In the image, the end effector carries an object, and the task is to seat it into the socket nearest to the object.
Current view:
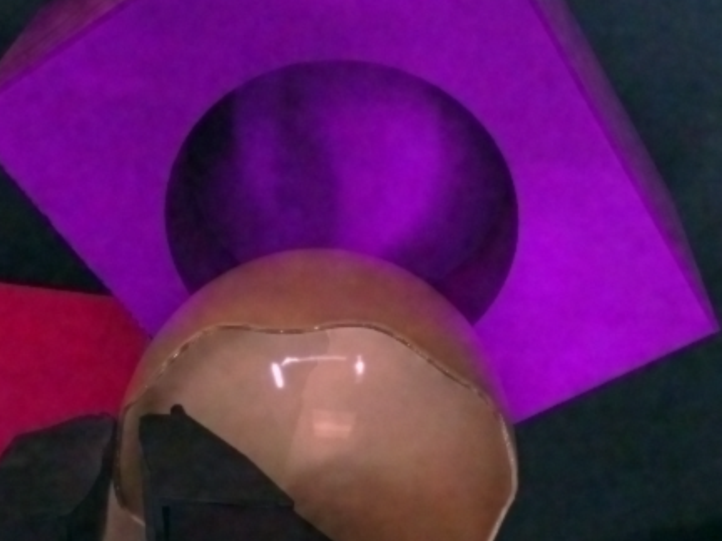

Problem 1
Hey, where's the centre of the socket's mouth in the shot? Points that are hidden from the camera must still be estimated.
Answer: x=340, y=230

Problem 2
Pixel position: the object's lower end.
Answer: x=331, y=323

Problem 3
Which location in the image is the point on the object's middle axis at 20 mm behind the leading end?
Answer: x=319, y=426

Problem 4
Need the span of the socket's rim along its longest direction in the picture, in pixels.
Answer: 354

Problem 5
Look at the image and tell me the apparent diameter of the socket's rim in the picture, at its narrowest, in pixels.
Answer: 313

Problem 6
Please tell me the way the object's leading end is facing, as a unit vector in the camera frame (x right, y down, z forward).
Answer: [0.07, -0.64, 0.76]

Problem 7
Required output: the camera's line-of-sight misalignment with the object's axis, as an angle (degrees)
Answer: 38

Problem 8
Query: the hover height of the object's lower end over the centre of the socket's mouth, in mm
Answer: 4.2

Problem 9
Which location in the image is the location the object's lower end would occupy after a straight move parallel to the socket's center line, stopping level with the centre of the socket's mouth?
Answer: x=333, y=305

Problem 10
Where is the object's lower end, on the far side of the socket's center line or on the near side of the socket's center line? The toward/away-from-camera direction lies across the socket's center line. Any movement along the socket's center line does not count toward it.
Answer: Far side

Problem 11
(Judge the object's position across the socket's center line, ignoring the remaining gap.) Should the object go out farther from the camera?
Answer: No

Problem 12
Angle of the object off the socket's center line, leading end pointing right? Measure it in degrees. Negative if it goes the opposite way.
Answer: 0

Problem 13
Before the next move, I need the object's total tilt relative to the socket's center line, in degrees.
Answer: 5
